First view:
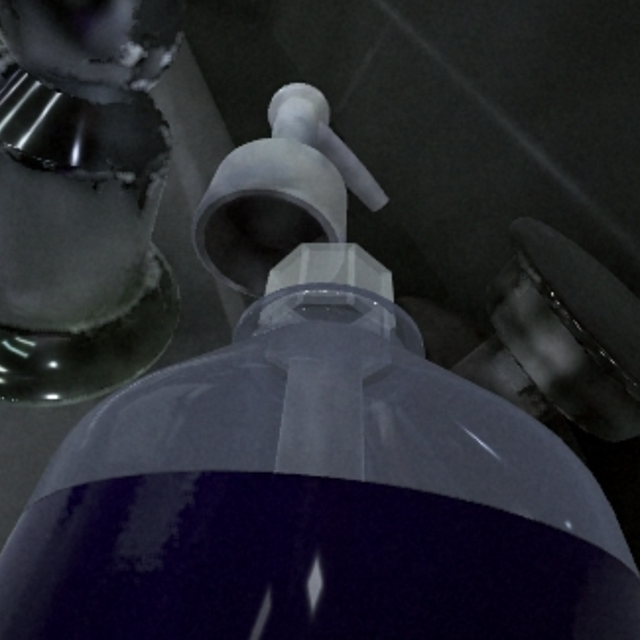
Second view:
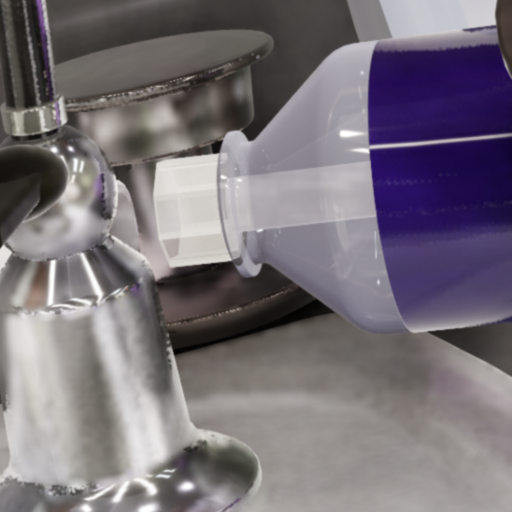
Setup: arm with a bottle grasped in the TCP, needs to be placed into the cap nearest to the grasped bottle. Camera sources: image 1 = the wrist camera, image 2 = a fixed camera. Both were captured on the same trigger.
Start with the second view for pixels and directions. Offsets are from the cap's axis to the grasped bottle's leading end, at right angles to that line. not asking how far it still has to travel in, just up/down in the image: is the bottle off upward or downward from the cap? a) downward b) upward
b

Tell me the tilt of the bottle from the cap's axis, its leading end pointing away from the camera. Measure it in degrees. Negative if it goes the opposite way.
1

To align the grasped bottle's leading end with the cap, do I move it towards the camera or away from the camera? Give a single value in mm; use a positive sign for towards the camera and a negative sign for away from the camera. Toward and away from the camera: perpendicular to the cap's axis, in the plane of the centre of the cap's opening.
8.6

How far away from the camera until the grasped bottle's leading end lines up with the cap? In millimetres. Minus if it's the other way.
-8.6

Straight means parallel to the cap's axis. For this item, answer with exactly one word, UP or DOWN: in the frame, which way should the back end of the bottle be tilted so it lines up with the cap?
DOWN

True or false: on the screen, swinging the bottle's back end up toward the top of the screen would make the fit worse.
True
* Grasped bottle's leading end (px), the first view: (330, 290)
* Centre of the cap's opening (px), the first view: (266, 249)
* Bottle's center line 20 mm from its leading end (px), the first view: (322, 409)
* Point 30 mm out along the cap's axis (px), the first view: (221, 428)
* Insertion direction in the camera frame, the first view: [0.12, -0.70, 0.70]
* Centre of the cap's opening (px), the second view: (123, 253)
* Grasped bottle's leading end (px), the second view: (168, 213)
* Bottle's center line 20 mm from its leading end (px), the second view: (287, 199)
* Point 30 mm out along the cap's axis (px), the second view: (306, 241)
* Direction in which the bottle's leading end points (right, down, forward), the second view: [-0.95, 0.11, 0.28]
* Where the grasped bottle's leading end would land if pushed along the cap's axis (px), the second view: (133, 215)
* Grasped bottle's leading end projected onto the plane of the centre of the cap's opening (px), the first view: (332, 263)
